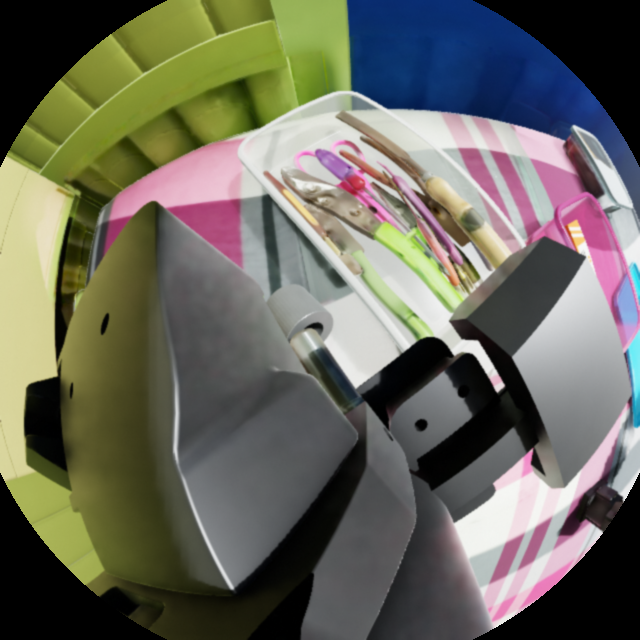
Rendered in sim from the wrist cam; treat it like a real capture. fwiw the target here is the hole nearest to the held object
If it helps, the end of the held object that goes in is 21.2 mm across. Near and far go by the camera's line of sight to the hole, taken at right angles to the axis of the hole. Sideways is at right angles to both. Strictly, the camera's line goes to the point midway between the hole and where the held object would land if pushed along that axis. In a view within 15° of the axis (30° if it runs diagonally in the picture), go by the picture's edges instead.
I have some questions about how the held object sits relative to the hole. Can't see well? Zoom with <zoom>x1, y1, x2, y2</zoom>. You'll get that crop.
<zoom>180, 280, 350, 450</zoom>
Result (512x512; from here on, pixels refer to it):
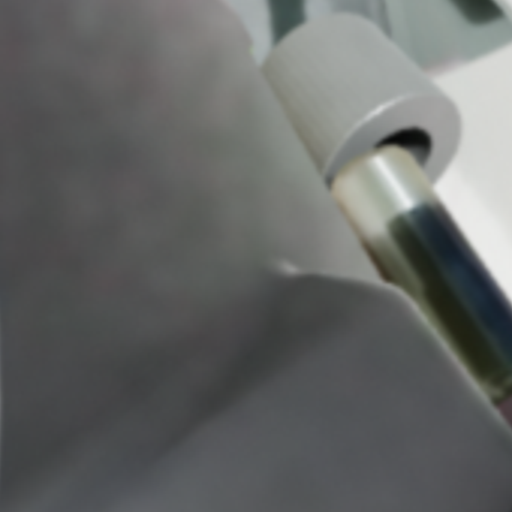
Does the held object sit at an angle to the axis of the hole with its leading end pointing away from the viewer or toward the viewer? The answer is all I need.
Toward
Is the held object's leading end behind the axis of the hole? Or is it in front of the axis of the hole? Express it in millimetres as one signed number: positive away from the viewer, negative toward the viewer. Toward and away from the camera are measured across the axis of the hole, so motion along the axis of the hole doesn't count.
-8
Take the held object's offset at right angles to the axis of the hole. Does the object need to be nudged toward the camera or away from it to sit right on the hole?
Away from it
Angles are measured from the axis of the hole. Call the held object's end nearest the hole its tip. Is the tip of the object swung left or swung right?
It's swung right.
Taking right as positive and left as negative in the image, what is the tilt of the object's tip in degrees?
7°
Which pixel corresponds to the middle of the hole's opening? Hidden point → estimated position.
(394, 163)
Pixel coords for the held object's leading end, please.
(369, 173)
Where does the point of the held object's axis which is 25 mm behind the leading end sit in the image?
(423, 259)
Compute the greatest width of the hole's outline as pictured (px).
91
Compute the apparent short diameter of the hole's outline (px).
51
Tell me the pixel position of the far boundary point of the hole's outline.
(410, 182)
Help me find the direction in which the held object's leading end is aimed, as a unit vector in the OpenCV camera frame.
[-0.50, -0.71, 0.50]
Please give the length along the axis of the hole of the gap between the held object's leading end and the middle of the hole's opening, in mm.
3
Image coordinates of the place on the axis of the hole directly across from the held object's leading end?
(401, 171)
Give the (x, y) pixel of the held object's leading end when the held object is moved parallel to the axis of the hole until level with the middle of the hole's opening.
(362, 166)
